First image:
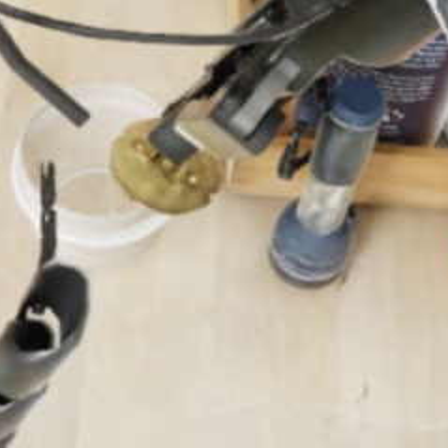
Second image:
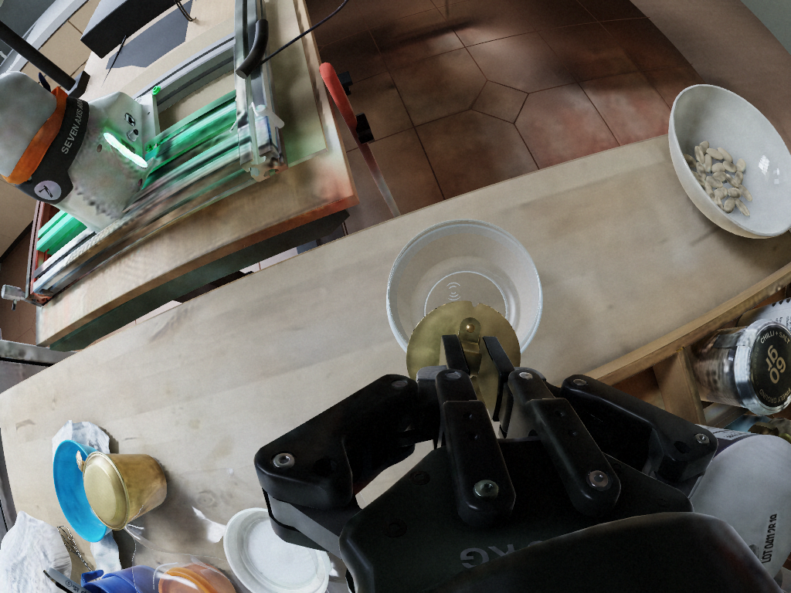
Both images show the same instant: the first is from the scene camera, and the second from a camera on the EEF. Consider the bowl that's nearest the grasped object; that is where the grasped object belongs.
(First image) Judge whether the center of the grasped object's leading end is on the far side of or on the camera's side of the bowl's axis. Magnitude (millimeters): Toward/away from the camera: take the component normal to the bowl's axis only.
12.4 mm to the camera's side
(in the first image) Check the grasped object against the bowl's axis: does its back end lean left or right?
Right
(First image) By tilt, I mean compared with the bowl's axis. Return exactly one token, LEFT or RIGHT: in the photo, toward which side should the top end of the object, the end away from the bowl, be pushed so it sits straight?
LEFT
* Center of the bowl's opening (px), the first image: (100, 148)
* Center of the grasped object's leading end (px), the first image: (166, 166)
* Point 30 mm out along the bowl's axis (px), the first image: (101, 114)
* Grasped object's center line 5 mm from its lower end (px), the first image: (168, 160)
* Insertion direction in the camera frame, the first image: [0.00, 0.54, 0.84]
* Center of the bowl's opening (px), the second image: (463, 290)
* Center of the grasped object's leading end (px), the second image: (463, 358)
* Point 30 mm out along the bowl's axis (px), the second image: (461, 276)
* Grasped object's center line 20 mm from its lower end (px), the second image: (466, 362)
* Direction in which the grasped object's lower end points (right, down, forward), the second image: [0.11, 0.06, 0.99]
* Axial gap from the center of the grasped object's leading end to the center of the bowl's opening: 5.8 mm
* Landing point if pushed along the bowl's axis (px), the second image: (464, 358)
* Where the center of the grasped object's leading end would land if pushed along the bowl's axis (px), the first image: (165, 172)
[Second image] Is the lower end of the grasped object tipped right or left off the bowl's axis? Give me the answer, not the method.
Left
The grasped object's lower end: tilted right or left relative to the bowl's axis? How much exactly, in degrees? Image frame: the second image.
4.7° left
